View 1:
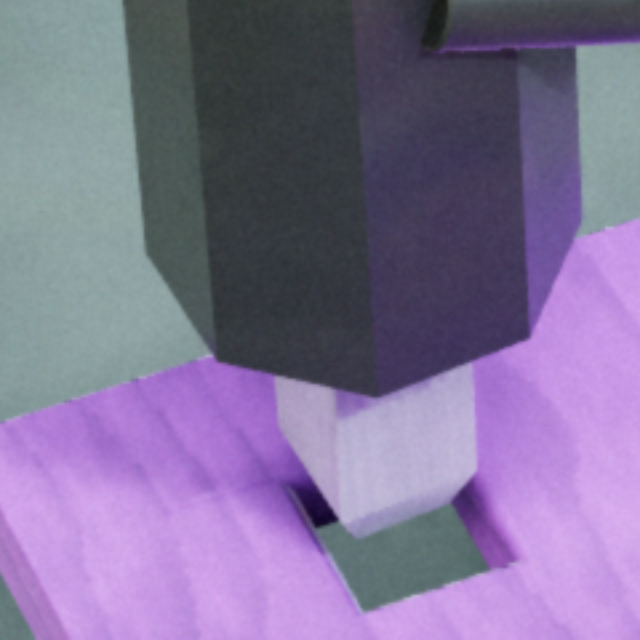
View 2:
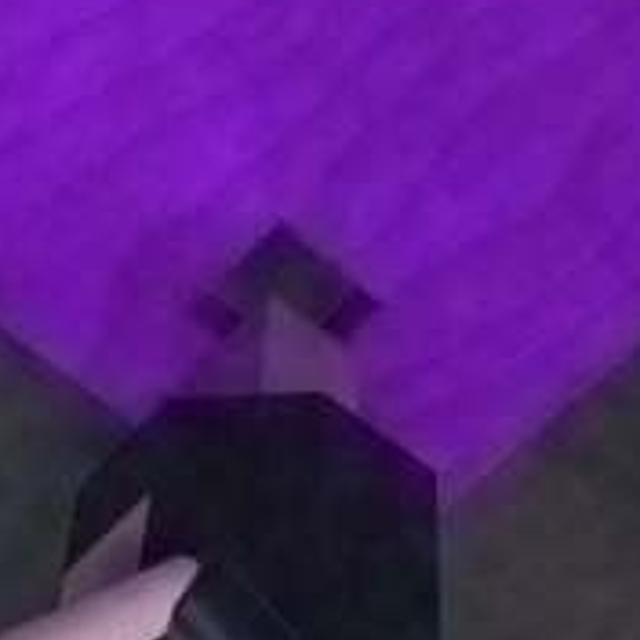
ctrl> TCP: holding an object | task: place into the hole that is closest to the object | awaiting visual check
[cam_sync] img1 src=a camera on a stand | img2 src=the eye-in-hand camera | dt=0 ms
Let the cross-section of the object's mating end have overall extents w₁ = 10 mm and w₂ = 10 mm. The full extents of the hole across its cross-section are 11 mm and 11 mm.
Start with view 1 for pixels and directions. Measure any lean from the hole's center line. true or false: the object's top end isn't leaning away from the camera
false
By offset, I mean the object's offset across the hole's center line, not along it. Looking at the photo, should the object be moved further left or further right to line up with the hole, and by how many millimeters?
Further right, 2 mm
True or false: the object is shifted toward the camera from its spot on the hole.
False
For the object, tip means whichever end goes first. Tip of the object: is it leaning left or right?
Right.
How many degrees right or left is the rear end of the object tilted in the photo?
5° left.
